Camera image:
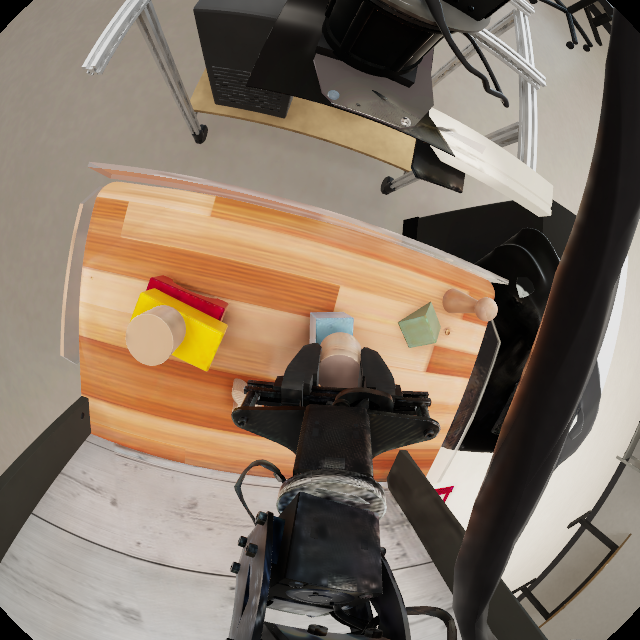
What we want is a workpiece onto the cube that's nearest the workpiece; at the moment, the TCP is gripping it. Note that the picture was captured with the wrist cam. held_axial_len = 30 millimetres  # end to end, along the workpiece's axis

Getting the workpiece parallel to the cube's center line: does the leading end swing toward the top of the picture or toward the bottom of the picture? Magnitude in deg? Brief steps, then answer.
Leading end at (340, 350)
30 mm back along its center line: (339, 374)
If it were straight, that would be at (353, 365)
The difference has a component of 9.1 px toward the bottom of the picture
At about 1.54 px/mm, that's 9.1 / 1.54 = 5.9 mm
Its back end leans asin(5.9 / 30) = 11° that way, so its leading end points toward the top of the picture
Answer: Down, 11 degrees

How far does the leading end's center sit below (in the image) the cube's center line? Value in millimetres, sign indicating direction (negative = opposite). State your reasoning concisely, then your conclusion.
Leading end at (340, 350), cube at (334, 337)
Gap along the axis ≈ 19.4 mm
Pushed straight on, it lands at (333, 343)
Its miss has a component of 5.3 px toward the bottom of the picture
Scale that way ≈ 1.28 px/mm
Offset = 5.3 / 1.28 = 4.1 mm
Answer: 4.1

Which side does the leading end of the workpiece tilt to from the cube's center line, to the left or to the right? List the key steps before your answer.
Leading end at (340, 350)
30 mm back along its center line: (339, 374)
If it were straight, that would be at (353, 365)
The difference has a component of 13.4 px to the left
At about 1.6 px/mm, that's 13.4 / 1.6 = 8.4 mm
Its back end leans asin(8.4 / 30) = 16° that way, so its leading end points to the right
Answer: Right
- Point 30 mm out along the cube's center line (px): (346, 349)
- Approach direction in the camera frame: [-0.20, -0.20, 0.96]
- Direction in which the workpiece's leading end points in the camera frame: [0.08, -0.39, 0.92]
